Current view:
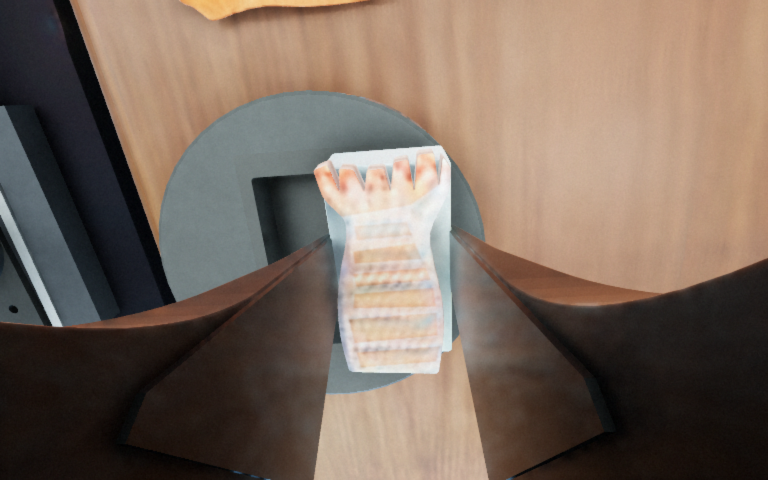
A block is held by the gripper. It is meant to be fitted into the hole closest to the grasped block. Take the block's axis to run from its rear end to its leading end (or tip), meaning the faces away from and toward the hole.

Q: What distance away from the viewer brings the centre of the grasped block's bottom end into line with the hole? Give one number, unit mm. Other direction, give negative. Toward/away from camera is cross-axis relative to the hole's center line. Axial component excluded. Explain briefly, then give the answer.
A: Leading end at (393, 241), hole at (321, 266)
Gap along the axis ≈ 5.6 mm
Pushed straight in, it lands at (393, 236)
Its miss has a component of 47.4 px toward the viewer
Scale that way ≈ 2.38 px/mm
Offset = 47.4 / 2.38 = 19.9 mm
So: 19.9
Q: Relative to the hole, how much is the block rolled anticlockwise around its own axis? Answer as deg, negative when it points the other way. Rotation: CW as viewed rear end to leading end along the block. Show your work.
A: Across its leading end, its midline runs from (344, 244) to (444, 238)
Matched to the hole, that would run from (344, 244) to (444, 238)
So it's rolled about 0°
So: 0
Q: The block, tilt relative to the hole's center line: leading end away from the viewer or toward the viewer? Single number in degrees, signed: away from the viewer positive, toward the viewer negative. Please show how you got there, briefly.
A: If it were straight, the block would be seen about 21° from end-on
It's seen about 25° from end-on
Its rear end leans 25 - 21 = 4° away from the viewer, so its leading end points toward the viewer
So: -4
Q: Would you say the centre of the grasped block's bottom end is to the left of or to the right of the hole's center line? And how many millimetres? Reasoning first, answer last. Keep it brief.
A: Leading end at (393, 241), hole at (321, 266)
Gap along the axis ≈ 5.6 mm
Pushed straight in, it lands at (393, 236)
Its miss has a component of 62.3 px to the right
Scale that way ≈ 2.59 px/mm
Offset = 62.3 / 2.59 = 24.1 mm
So: Right, 24.1 mm
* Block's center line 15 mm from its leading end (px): (393, 260)
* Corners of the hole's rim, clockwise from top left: (250, 178), (365, 169), (381, 341), (284, 345)
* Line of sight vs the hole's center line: 27 degrees
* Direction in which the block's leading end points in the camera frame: [0.04, -0.42, 0.91]
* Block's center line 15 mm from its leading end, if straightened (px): (393, 257)
